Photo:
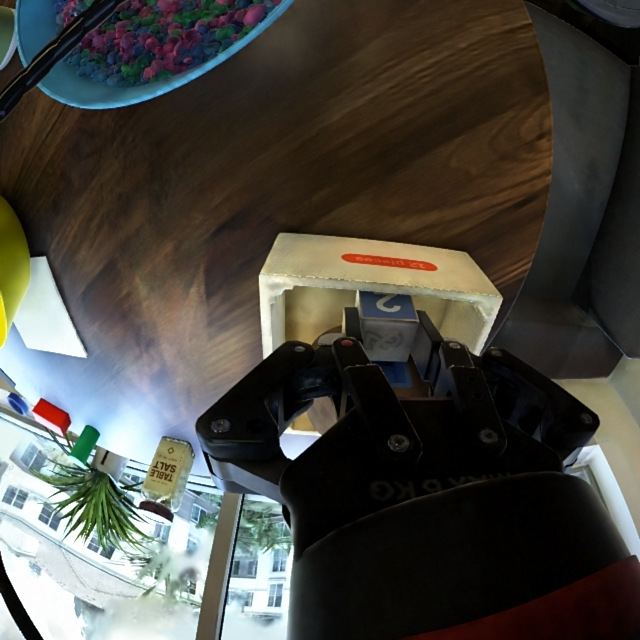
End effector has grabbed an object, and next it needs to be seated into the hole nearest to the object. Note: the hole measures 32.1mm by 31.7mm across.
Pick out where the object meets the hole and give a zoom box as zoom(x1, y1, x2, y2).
zoom(320, 260, 460, 400)
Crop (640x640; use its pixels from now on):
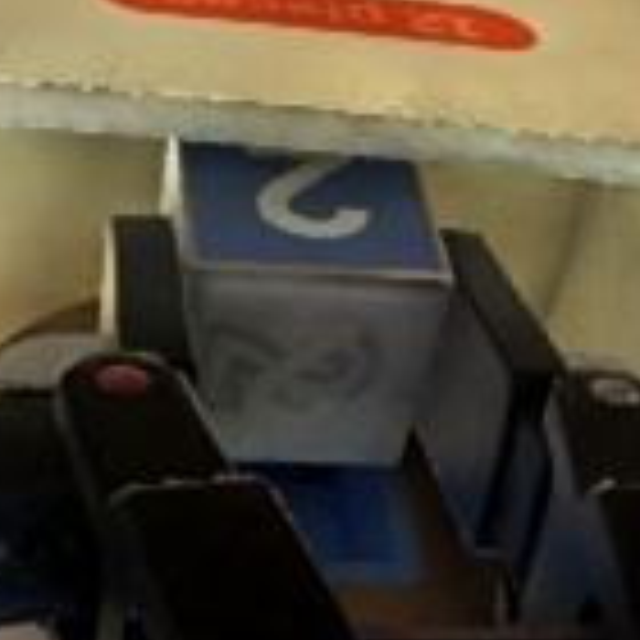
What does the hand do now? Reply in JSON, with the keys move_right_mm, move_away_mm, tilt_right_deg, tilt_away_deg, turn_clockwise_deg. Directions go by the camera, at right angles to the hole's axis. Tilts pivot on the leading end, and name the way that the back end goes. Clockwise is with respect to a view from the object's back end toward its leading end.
{"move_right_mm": -0.3, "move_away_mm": -13.1, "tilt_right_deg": 0, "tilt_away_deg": 5, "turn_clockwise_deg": 0}
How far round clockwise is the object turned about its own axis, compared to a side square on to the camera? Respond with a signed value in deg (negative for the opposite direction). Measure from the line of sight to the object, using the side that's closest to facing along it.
-14
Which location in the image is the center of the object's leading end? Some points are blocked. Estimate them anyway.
(268, 380)
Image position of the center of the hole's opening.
(247, 462)
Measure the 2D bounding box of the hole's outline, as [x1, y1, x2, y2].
[112, 369, 397, 564]
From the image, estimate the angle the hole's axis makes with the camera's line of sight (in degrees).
49
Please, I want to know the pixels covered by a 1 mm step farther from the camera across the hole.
5.5
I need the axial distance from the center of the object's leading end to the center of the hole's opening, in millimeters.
2.7
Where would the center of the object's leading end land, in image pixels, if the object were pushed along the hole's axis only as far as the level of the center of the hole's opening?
(265, 396)
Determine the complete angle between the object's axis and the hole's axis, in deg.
5
